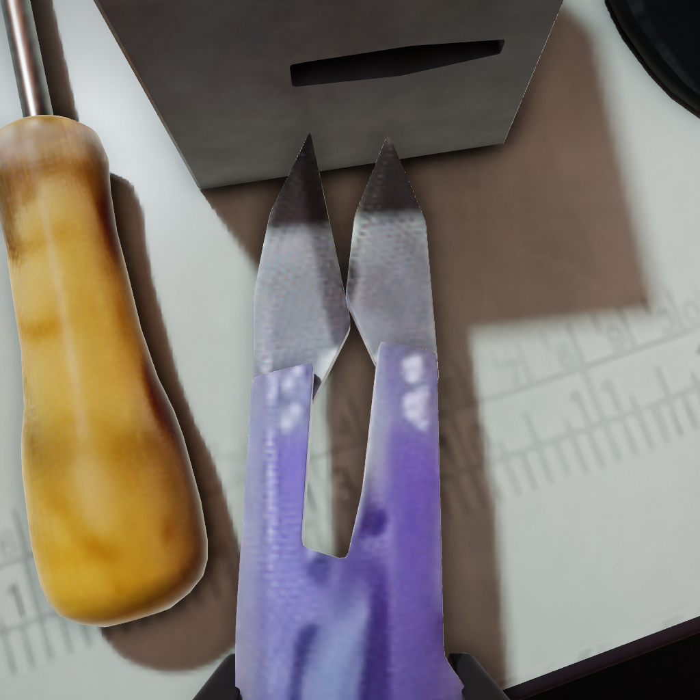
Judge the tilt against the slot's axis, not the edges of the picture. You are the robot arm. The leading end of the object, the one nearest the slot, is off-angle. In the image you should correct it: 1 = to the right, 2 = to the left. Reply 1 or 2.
2
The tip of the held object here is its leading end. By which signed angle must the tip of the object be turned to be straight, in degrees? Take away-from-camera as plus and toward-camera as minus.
-10°
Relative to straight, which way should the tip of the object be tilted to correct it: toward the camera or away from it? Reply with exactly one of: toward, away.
toward
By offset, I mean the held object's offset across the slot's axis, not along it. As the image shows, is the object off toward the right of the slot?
No
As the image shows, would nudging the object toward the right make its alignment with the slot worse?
No
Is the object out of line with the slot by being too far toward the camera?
No
